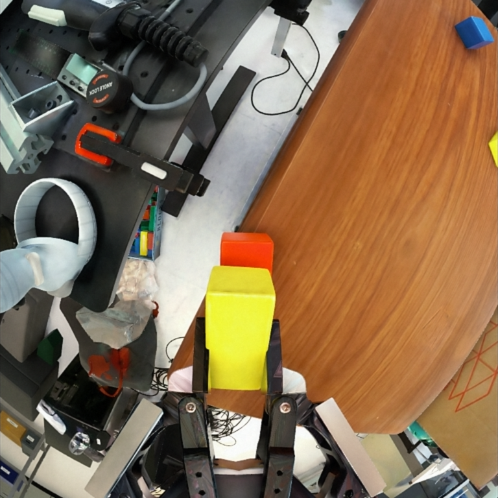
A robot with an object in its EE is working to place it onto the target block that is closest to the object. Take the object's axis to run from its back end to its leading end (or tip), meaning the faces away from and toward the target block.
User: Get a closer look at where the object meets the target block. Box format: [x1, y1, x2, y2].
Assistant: [110, 180, 330, 400]
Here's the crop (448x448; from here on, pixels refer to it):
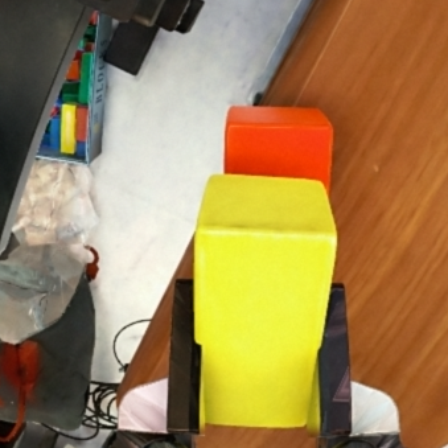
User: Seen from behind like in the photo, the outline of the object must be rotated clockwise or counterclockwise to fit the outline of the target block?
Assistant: counterclockwise
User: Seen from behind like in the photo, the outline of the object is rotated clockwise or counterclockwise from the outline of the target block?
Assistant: clockwise
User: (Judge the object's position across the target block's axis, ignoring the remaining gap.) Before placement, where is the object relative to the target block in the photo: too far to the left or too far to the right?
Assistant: It's too far to the left.
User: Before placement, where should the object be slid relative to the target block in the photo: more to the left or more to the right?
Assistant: It should be slid more to the right.
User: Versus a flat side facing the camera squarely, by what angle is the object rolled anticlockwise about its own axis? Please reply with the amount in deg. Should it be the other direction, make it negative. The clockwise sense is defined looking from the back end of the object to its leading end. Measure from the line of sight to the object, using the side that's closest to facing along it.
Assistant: -4
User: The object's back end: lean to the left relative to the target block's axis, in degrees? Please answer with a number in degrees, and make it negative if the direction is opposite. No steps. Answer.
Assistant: +2
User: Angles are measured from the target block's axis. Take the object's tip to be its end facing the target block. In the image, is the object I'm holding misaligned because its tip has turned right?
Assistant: Yes
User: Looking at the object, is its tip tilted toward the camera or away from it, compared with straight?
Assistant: toward
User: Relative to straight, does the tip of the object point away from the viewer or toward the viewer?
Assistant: toward
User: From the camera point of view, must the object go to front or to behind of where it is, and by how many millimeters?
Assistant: To front, 10 mm
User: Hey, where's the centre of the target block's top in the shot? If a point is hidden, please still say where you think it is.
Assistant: (274, 228)
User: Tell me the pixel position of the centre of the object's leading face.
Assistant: (259, 275)
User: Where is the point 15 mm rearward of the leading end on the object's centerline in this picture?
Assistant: (259, 308)
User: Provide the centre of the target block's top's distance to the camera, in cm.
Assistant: 14.4 cm
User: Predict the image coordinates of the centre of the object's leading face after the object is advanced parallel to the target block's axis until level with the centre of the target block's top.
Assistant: (258, 261)
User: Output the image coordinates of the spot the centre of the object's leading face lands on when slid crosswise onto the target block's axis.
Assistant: (276, 241)
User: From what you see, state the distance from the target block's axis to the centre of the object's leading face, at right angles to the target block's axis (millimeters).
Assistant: 11
